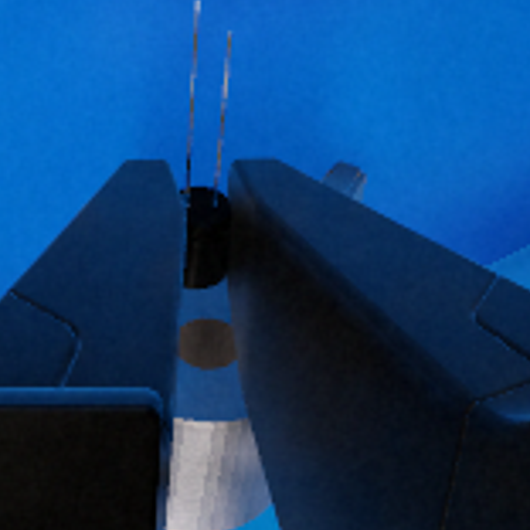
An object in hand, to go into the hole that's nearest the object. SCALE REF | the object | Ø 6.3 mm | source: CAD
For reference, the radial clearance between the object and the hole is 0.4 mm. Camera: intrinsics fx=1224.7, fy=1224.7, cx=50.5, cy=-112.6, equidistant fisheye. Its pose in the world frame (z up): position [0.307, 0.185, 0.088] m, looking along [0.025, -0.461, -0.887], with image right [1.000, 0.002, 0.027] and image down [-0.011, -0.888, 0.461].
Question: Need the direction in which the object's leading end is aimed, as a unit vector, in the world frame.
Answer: [0.00, -1.00, 0.00]

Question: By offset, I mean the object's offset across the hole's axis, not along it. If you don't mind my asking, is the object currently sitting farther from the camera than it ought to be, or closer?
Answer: closer

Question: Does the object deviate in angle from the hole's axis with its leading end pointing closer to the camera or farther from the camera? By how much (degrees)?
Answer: 0°

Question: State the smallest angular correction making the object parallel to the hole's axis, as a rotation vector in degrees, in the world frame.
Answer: [0, 0, 0]

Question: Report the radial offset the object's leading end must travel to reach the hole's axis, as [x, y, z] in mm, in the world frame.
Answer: [3.3, 0.0, -4.7]

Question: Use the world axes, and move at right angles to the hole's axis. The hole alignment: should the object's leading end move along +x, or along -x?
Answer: +x

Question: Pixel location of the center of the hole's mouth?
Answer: (208, 343)

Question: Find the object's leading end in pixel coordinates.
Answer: (194, 268)

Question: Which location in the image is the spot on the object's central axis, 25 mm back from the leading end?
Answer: (216, 45)

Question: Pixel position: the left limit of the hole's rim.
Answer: (173, 339)

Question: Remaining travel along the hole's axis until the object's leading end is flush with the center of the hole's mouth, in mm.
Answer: 16.0 mm

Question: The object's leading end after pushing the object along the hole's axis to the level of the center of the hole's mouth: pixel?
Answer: (181, 379)
